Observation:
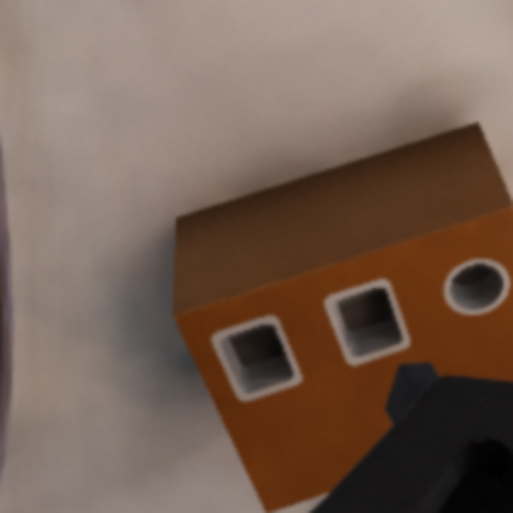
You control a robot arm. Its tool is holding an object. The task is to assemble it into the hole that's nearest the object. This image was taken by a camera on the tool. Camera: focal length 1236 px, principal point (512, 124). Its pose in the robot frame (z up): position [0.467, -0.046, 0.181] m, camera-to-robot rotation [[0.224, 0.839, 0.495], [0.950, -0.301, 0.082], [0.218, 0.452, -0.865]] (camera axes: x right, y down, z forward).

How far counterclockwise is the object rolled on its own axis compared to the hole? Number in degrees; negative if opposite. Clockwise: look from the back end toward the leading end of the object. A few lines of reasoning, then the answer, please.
Across its leading end, its midline runs from (391, 388) to (425, 385)
Matched to the hole, that would run from (390, 396) to (425, 378)
So it's rolled about 31° clockwise
So: -31
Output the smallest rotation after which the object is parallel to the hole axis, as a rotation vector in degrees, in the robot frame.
[13, -7, 0]
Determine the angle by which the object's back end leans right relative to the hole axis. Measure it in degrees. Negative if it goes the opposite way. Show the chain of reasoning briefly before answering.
Leading end at (408, 387)
10 mm back along its center line: (436, 433)
If it were straight, that would be at (419, 434)
The difference has a component of 17.2 px right
At about 7.4 px/mm, that's 17.2 / 7.4 = 2.3 mm
Its back end leans asin(2.3 / 10) = 13° that way, so its leading end points left
So: 13
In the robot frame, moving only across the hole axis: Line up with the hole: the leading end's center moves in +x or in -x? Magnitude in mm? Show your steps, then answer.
Move right ≈ -3.9 mm, along [0.11, 0.99, 0.00]
Move away from the camera ≈ 2.4 mm, along [0.99, -0.11, 0.00]
x: -3.9 × 0.11 + 2.4 × 0.99 = 1.9 mm
So: +x, 1.9 mm
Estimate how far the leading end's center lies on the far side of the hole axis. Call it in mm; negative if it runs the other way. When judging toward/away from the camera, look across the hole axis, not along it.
-2.4
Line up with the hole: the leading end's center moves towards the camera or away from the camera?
Away
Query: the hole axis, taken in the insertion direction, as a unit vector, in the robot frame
[0.00, 0.00, -1.00]
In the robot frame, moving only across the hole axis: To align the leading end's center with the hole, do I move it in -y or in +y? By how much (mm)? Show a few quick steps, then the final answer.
Move right ≈ -3.9 mm, along [0.11, 0.99, 0.00]
Move away from the camera ≈ 2.4 mm, along [0.99, -0.11, 0.00]
y: -3.9 × 0.99 + 2.4 × -0.11 = -4.1 mm
So: -y, 4.1 mm
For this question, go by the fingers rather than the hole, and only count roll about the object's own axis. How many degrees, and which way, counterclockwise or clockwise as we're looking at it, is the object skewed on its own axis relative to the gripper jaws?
12 degrees clockwise
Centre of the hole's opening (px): (368, 322)
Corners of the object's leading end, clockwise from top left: (398, 363), (433, 361), (417, 409), (383, 412)
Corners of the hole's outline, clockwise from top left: (330, 302), (384, 285), (404, 342), (352, 359)
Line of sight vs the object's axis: 48 deg
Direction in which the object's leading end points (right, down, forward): [-0.45, -0.48, 0.76]
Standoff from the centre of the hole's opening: 20.2 mm
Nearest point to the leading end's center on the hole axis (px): (384, 406)
